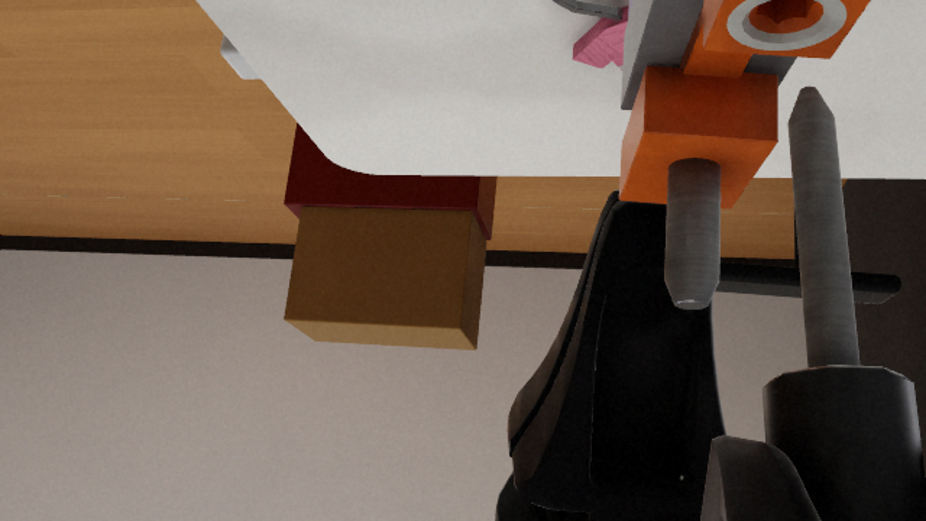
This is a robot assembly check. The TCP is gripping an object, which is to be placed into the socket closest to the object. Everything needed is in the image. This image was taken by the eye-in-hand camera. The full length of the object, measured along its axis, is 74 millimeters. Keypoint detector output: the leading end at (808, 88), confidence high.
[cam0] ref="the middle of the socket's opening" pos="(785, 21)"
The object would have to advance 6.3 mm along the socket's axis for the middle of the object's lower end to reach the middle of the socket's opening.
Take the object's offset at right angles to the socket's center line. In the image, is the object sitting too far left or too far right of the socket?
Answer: Right
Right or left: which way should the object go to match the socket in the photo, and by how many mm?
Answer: Left, 2.7 mm
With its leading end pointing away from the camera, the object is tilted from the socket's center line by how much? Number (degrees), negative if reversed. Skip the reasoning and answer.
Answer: 0
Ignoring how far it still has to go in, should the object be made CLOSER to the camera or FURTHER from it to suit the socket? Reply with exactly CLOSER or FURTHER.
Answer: CLOSER
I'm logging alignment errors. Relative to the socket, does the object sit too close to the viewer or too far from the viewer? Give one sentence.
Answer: It sits too far from the viewer.
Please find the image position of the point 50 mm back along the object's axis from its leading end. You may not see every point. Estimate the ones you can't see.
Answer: (842, 460)
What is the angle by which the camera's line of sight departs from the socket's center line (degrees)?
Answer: 58°
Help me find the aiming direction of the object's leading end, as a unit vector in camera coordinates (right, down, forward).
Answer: [0.04, -0.95, 0.32]
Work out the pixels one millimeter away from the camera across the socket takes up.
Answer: 4.1
